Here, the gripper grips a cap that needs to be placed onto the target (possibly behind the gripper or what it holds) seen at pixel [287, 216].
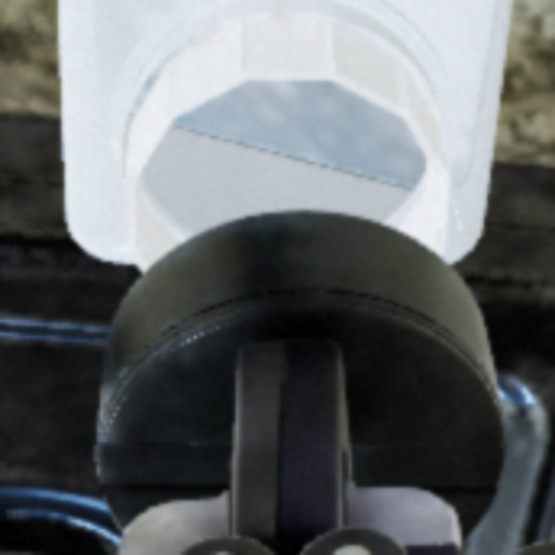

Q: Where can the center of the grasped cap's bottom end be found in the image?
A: (296, 363)
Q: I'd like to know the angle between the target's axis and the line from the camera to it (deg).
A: 32 deg
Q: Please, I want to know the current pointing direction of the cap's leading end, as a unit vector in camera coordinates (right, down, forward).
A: [-0.04, -0.58, 0.82]
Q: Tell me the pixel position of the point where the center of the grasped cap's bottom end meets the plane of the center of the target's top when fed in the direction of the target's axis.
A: (293, 295)
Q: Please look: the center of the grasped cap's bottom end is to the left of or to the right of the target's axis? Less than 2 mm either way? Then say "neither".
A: neither
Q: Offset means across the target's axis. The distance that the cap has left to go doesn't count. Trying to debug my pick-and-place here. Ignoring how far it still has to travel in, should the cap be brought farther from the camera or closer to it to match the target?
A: Closer
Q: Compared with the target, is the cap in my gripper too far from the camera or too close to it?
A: It's too far from the camera.
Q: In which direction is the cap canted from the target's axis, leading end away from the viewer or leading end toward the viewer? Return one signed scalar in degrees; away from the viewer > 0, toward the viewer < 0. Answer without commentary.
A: -4
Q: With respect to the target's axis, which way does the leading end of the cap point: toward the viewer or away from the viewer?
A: toward
